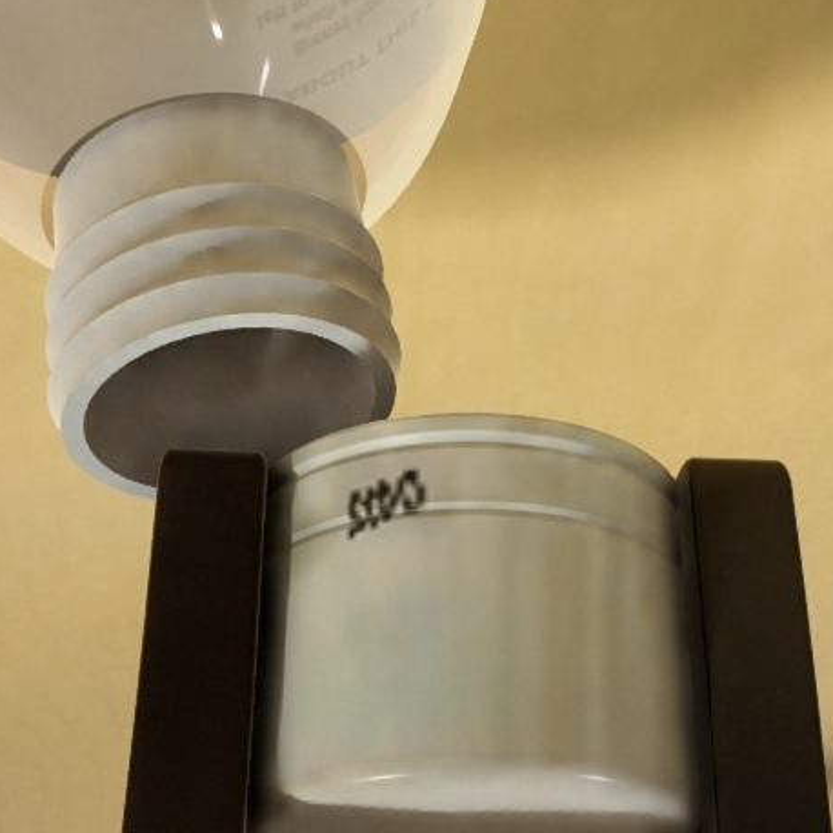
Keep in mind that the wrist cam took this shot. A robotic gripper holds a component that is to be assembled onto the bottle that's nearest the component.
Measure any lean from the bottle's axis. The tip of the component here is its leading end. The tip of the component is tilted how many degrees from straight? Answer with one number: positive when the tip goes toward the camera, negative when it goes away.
+5°
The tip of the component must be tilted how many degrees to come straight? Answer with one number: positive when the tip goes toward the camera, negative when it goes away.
-5°
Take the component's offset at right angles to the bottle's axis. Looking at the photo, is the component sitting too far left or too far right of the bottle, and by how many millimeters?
Too far right, 16 mm
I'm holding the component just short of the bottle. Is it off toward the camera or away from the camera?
It's off away from the camera.
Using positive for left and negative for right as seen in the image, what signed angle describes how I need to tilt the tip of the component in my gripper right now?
11°
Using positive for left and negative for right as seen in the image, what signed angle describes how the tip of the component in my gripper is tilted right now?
-11°
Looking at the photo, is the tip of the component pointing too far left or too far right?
It's pointing too far right.
